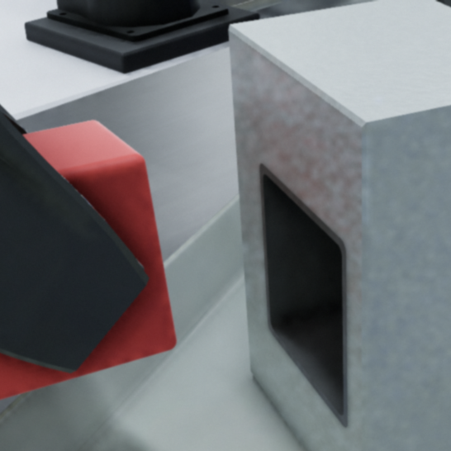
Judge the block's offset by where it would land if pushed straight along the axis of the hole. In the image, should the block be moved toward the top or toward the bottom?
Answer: Bottom
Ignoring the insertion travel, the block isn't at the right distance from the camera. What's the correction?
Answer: Bring it closer to the camera.
